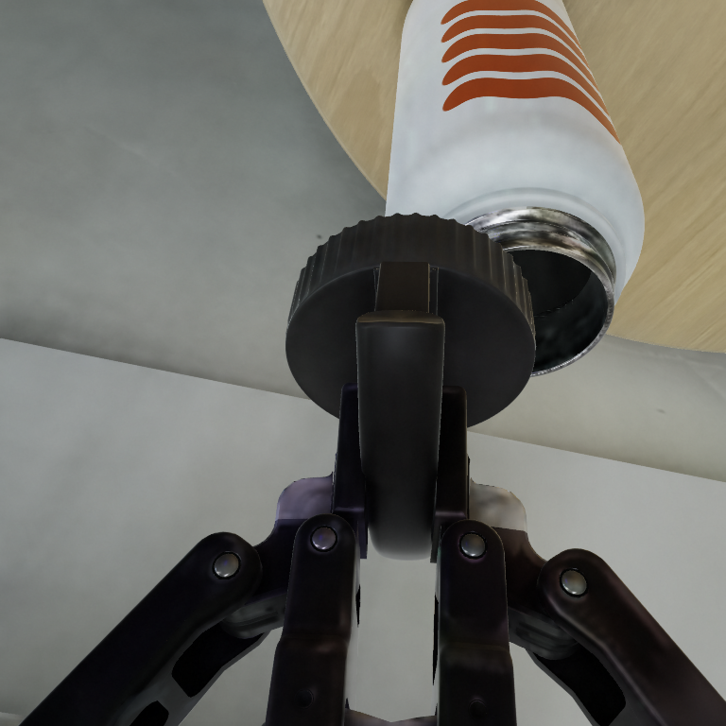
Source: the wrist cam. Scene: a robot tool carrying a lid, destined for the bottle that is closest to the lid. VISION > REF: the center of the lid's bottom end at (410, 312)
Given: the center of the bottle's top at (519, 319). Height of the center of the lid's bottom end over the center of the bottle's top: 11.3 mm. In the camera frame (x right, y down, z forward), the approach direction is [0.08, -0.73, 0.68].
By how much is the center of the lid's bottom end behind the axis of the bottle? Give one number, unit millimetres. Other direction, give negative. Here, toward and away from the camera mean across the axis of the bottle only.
-16.4
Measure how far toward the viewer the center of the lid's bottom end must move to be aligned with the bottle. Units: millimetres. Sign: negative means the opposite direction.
-16.4
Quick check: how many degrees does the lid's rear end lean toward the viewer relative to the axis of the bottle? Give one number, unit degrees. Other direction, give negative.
0
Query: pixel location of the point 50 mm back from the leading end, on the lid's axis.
(403, 452)
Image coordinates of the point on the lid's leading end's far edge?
(421, 388)
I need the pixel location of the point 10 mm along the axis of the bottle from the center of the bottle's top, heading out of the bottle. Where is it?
(522, 342)
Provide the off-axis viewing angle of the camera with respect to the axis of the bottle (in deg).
44°
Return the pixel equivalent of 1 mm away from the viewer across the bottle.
2.3
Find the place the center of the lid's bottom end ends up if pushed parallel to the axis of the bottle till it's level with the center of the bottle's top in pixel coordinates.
(411, 287)
